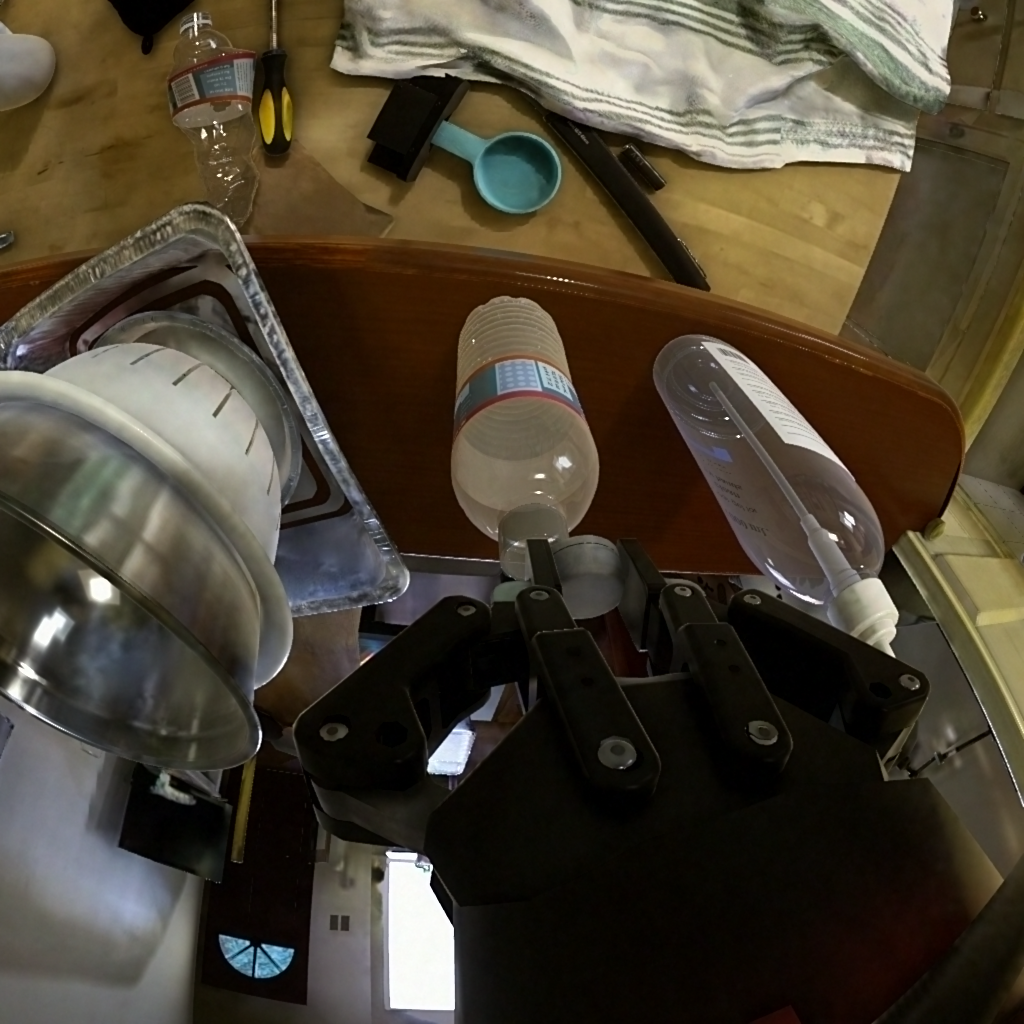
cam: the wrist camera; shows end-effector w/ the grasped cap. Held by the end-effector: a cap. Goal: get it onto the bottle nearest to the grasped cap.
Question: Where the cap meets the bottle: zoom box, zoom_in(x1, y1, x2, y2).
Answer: zoom_in(470, 350, 760, 640)
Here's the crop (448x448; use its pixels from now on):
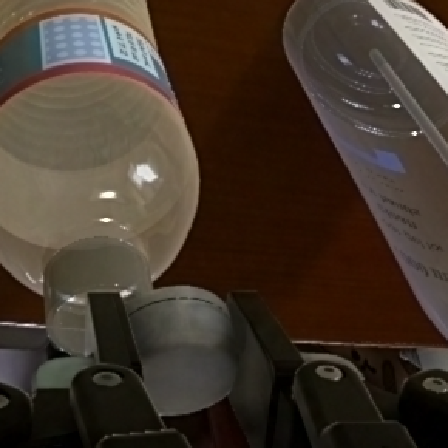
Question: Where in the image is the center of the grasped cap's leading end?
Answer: (169, 326)
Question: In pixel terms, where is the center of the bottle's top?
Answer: (102, 323)
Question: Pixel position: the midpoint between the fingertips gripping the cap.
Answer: (169, 328)
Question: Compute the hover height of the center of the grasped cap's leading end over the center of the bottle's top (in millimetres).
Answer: 8.5
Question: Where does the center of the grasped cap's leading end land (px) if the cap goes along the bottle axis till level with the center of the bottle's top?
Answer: (164, 298)
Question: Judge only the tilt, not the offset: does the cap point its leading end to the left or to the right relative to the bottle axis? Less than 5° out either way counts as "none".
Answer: none
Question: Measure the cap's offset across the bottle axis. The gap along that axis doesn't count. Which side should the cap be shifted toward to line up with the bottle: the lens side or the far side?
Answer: the far side
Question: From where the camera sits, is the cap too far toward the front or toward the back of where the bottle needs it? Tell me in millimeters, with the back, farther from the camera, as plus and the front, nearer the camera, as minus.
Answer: -4.9 mm
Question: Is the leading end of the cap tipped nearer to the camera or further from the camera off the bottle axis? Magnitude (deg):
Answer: 1° nearer
